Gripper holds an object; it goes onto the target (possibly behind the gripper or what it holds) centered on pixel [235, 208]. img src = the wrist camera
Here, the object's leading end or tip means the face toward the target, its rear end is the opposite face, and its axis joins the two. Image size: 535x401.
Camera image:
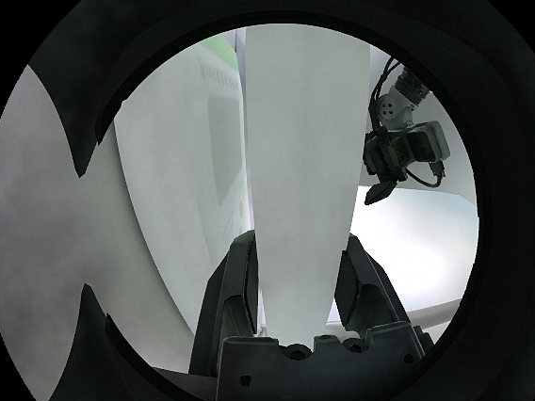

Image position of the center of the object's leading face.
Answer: [264, 198]
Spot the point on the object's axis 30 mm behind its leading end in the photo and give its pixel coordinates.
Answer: [310, 197]
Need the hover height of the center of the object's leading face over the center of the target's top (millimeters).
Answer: 22.7 mm
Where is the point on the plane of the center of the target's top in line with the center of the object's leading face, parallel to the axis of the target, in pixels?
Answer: [229, 199]
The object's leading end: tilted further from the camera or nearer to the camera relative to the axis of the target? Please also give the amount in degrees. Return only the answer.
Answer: Nearer, 0.5 deg
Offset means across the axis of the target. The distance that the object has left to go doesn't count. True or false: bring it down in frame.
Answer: True
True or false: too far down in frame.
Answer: False
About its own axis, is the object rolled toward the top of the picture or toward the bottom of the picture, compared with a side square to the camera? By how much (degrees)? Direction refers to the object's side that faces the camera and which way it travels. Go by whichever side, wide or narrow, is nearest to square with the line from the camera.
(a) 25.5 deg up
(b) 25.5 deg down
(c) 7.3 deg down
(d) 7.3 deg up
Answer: b
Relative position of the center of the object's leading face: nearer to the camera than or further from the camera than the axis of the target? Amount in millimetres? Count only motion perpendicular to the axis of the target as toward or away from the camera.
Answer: Unclear from this view: probably between 25.0 mm nearer and 9.0 mm nearer. I'd look again from closer, or from another side.
